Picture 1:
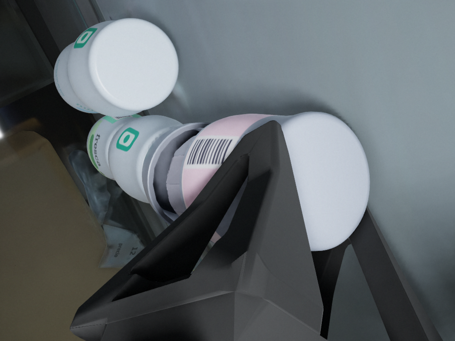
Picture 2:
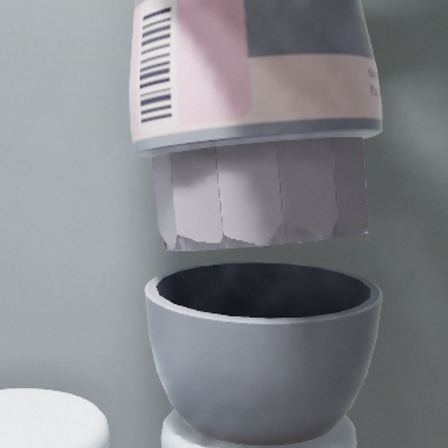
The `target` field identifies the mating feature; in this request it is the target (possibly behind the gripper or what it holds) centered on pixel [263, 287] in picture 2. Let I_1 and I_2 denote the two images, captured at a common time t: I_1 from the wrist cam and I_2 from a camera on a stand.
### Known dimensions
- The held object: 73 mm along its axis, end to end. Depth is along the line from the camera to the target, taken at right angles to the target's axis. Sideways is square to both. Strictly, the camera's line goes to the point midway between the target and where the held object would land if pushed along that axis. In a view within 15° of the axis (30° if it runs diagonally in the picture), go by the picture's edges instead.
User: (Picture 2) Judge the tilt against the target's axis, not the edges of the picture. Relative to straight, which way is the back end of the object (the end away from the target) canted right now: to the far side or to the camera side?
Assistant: Far side
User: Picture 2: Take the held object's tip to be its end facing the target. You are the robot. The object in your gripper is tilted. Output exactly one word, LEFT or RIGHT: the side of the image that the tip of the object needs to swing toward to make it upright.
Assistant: LEFT
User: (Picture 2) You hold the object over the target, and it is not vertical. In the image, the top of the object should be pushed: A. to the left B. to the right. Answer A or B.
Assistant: B
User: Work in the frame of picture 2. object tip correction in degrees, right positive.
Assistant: -6
